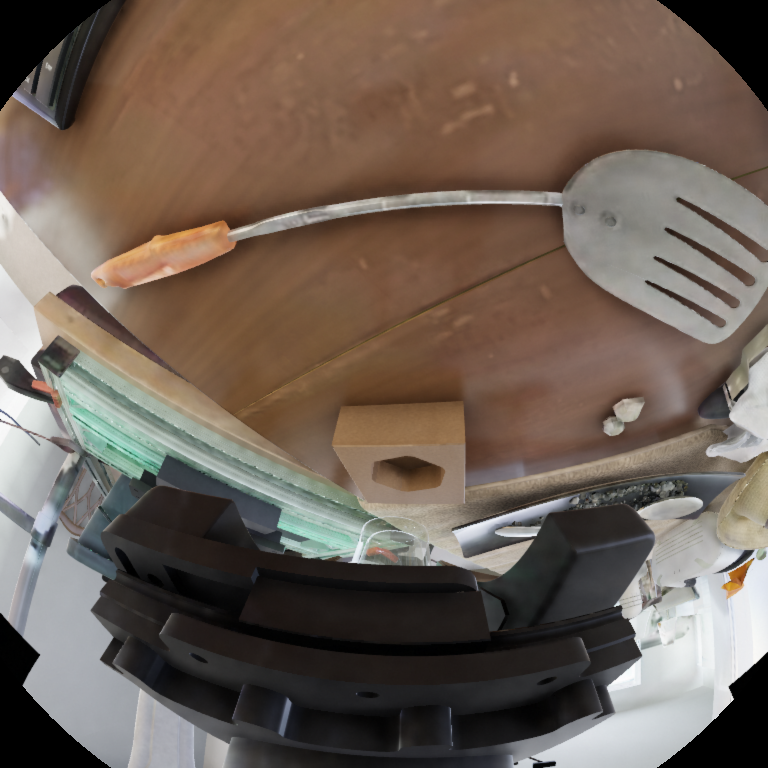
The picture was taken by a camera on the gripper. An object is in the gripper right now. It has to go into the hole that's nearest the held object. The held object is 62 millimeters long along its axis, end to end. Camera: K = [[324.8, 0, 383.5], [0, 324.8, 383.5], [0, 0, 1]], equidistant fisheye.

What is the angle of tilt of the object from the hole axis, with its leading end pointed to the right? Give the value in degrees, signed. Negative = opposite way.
0
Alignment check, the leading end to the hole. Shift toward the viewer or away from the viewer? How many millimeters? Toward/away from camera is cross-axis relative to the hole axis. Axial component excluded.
Toward, 4 mm
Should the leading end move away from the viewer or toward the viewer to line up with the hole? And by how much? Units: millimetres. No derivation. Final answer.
Toward, 4 mm
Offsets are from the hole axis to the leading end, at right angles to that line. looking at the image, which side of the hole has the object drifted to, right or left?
left
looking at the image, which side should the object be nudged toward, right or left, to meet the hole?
right
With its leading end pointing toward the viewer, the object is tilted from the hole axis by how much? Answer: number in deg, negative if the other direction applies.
-10
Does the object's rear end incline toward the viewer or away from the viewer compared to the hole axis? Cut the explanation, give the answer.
Toward
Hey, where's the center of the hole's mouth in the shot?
(407, 475)
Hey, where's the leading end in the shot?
(395, 530)
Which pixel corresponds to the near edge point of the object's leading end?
(396, 515)
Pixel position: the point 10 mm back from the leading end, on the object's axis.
(393, 547)
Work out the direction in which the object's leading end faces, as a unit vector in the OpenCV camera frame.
[0.11, -0.60, 0.80]
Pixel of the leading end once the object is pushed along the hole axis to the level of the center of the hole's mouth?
(400, 478)
